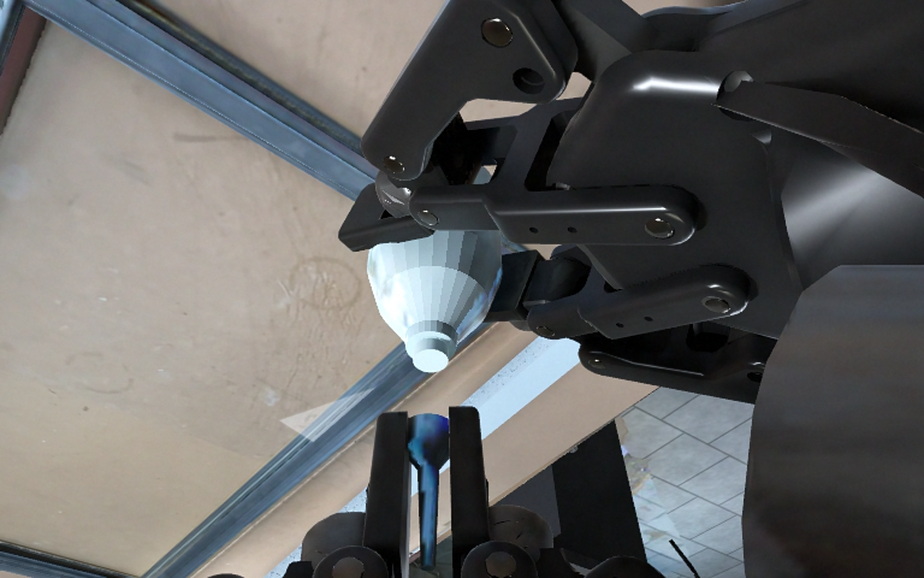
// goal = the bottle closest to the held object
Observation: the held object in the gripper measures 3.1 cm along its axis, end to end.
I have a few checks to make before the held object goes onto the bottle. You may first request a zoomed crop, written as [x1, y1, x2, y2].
[260, 228, 610, 578]
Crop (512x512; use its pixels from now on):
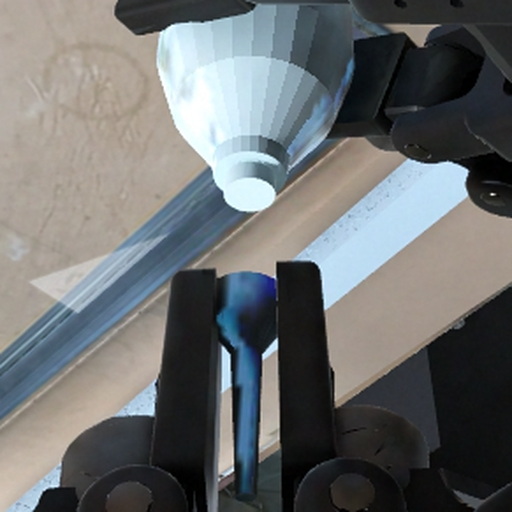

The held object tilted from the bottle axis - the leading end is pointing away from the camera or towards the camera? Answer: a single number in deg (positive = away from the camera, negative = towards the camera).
-1

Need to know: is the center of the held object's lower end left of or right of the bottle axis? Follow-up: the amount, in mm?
0 mm

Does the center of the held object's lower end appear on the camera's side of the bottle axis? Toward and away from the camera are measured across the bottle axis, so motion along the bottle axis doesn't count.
Yes

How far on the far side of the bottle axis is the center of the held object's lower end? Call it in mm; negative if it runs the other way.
-2

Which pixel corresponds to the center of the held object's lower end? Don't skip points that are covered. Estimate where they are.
[246, 296]

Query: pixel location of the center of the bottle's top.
[249, 195]

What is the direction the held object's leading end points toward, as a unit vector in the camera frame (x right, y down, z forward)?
[-0.02, -0.70, 0.72]

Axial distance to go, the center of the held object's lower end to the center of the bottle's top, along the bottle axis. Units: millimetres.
22 mm

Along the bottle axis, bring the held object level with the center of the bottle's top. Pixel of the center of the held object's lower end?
[248, 187]

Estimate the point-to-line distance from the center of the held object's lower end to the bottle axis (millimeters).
2 mm
